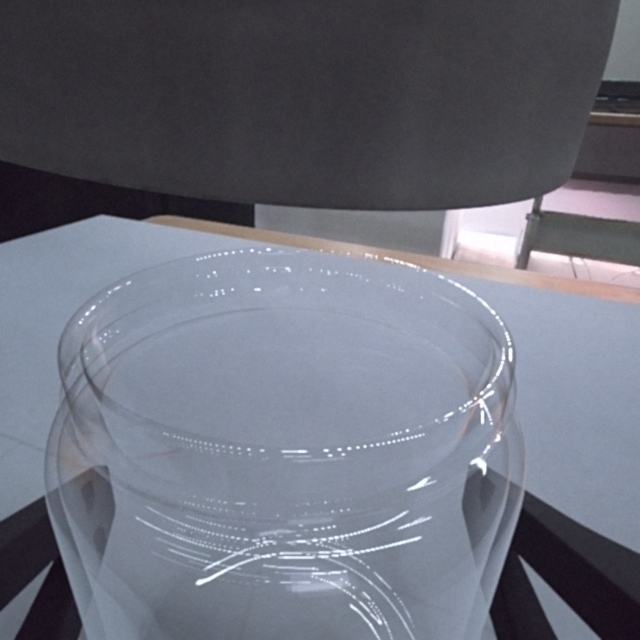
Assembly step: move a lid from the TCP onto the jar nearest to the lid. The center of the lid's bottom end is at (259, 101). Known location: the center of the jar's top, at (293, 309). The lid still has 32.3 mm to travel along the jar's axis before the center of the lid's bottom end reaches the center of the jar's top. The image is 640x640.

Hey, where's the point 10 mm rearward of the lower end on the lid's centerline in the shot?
(264, 19)
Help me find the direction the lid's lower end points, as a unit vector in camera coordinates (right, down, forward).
[-0.14, 0.83, 0.53]
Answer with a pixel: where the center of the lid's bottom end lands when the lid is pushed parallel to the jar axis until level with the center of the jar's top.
(262, 309)
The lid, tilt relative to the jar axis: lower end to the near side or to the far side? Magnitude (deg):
Far side, 6.9 deg
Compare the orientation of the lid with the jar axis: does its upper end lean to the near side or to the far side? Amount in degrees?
Near side, 6.9 deg
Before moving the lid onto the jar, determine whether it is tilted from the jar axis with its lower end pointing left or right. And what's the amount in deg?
Left, 5.1 deg
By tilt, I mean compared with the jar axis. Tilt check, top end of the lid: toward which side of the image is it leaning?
Right
